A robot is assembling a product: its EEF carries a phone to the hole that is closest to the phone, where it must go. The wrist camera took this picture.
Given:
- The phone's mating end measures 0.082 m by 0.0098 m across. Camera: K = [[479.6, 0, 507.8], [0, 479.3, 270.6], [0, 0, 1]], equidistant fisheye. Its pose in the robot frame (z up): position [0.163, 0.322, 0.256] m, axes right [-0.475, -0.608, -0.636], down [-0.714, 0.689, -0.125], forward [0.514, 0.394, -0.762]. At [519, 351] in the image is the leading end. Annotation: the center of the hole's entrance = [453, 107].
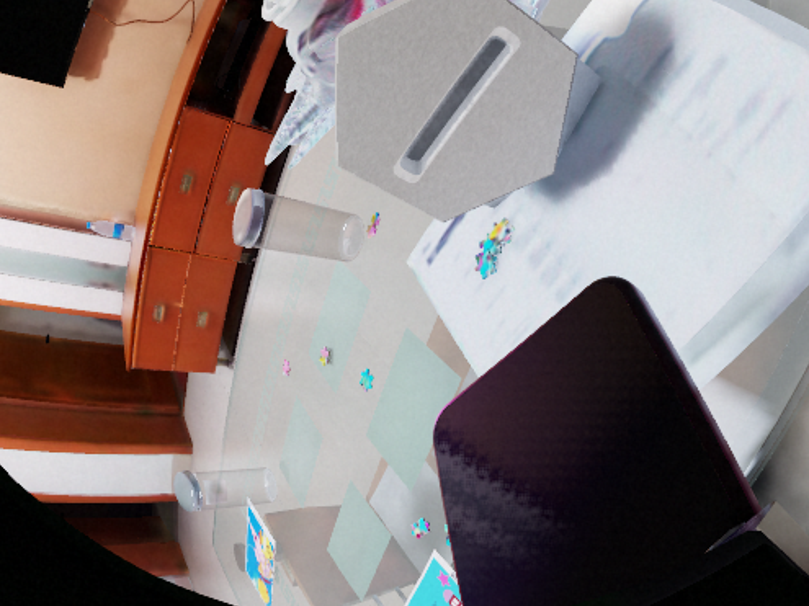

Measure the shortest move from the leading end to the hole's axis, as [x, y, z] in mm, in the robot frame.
[9.5, -19.1, 21.3]

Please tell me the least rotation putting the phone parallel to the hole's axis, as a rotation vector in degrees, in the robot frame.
[1, 4, 1]

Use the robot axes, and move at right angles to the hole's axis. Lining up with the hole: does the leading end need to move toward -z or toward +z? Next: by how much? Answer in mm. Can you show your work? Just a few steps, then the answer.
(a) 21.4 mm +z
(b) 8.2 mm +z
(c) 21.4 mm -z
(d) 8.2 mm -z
Move to the right ≈ -1.0 mm, along [-0.27, -0.75, -0.60]
Move away from the viewer ≈ -30.1 mm, along [-0.31, 0.66, -0.69]
z: -1.0 × -0.6 + -30.1 × -0.69 = 21.4 mm
Answer: a

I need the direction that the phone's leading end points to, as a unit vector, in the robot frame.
[0.94, -0.02, -0.34]

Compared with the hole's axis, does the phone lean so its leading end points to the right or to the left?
Left

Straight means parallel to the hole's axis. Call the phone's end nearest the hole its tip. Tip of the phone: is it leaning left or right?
Left.

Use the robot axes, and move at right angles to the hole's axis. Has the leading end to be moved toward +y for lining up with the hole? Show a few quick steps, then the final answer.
Move to the right ≈ -1.0 mm, along [-0.27, -0.75, -0.60]
Move away from the viewer ≈ -30.1 mm, along [-0.31, 0.66, -0.69]
y: -1.0 × -0.75 + -30.1 × 0.66 = -19.1 mm
Answer: No

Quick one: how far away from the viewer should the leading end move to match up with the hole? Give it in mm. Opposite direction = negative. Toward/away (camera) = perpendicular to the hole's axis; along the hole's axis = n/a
-30.1

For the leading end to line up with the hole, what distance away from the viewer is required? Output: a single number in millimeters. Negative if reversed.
-30.1

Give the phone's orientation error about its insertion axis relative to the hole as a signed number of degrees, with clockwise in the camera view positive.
5°

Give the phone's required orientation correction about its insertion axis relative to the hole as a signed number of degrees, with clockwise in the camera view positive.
-5°

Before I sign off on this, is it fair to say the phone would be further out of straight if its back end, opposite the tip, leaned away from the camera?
Yes

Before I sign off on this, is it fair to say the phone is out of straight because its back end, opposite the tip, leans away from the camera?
Yes

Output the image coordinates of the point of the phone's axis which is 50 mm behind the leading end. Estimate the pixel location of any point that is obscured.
[567, 505]

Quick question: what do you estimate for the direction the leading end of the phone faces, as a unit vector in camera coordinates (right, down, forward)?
[-0.22, -0.64, 0.73]

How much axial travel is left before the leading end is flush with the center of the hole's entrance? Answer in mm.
Hard to tell at this size: about 129 to 155 mm. A closer look would settle it.

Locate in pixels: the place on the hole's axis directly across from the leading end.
[496, 277]

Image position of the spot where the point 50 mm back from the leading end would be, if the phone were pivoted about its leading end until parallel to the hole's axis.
[560, 502]

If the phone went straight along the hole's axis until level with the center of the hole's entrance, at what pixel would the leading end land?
[468, 158]
